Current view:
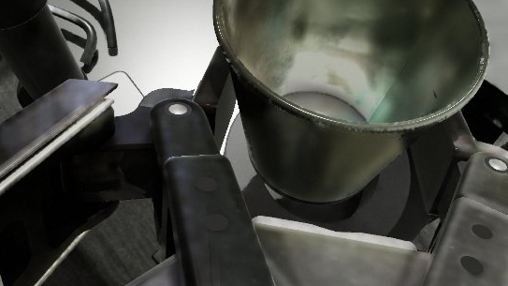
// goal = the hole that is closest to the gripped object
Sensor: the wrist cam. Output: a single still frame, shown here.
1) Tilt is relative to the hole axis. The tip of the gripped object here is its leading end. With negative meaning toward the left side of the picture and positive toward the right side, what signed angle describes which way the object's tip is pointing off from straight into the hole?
+4°

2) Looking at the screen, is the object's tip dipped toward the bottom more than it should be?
Yes

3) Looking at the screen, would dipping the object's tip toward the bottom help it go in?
No

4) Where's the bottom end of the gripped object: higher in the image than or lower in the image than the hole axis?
Lower
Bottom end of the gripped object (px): (312,147)
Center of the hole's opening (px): (320,160)
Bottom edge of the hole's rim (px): (322,222)
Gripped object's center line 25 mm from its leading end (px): (325,105)
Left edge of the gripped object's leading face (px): (247,144)
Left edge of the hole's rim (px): (258,156)
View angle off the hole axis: 25 degrees
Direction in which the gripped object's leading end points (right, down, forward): [-0.13, 0.55, 0.83]
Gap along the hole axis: 33.3 mm
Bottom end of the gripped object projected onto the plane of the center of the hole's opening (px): (294,176)
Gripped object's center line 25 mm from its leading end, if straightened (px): (331,117)
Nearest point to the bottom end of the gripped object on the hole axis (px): (343,130)
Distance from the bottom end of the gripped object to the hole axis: 14.3 mm
